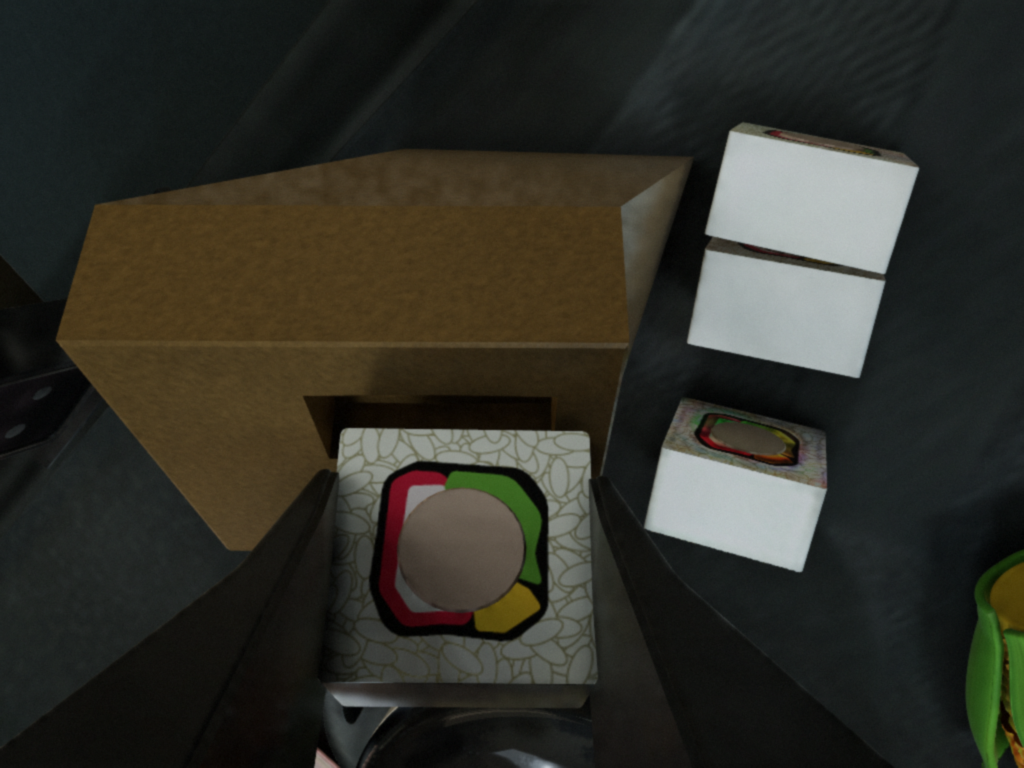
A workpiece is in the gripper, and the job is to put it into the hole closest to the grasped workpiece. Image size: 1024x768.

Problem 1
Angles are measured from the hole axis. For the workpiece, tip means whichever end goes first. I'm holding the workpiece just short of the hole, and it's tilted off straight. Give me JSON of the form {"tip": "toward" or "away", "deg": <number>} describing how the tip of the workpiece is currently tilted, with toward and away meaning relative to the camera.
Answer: {"tip": "toward", "deg": 2}
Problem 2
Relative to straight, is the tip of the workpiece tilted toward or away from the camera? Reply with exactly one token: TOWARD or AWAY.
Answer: TOWARD
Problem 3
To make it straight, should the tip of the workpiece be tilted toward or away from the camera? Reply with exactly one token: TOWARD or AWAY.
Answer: AWAY
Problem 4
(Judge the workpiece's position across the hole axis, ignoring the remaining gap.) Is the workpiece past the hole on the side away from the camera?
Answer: No
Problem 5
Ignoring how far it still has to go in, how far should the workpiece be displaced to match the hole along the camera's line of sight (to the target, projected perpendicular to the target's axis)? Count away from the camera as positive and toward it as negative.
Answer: +1.8 mm
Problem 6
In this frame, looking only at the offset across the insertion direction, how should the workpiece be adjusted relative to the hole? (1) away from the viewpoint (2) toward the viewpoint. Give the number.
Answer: 1
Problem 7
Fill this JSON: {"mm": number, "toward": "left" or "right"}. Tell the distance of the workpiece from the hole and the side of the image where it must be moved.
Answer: {"mm": 5.2, "toward": "left"}
